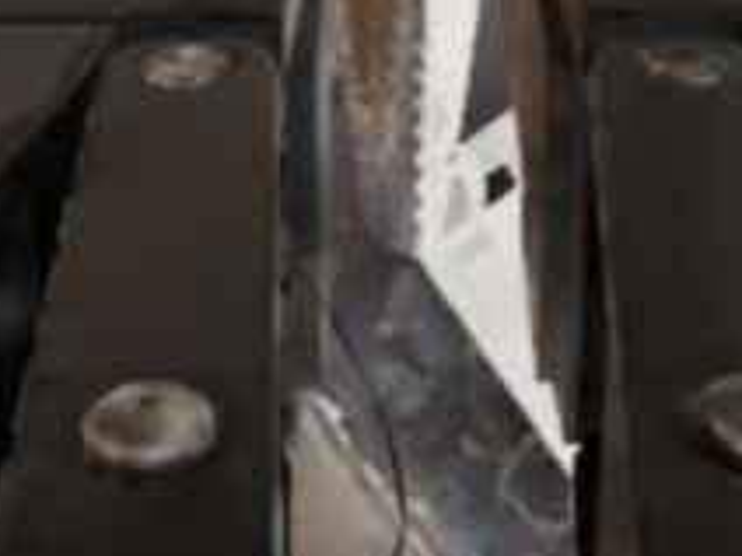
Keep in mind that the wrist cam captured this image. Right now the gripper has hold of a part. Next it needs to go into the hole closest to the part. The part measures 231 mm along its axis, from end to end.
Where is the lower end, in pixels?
(405, 210)
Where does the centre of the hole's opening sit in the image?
(431, 191)
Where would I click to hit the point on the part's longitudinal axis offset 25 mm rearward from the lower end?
(404, 191)
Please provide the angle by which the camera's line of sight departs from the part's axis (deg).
8
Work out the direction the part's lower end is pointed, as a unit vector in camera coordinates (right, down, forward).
[-0.01, 0.26, 0.96]
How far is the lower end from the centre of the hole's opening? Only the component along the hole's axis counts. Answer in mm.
Hard to tell when looking along the axis: roughly 0 to 30 mm. A side view would settle it.
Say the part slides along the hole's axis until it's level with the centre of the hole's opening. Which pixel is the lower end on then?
(405, 212)
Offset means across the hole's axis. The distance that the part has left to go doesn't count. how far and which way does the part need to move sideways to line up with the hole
5.0 mm right
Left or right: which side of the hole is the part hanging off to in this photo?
left
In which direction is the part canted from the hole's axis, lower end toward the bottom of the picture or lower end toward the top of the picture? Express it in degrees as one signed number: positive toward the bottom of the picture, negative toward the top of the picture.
4
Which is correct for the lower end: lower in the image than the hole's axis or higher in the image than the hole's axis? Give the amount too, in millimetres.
3.9 mm lower
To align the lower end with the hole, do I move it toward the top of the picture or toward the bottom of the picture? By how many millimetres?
3.9 mm up
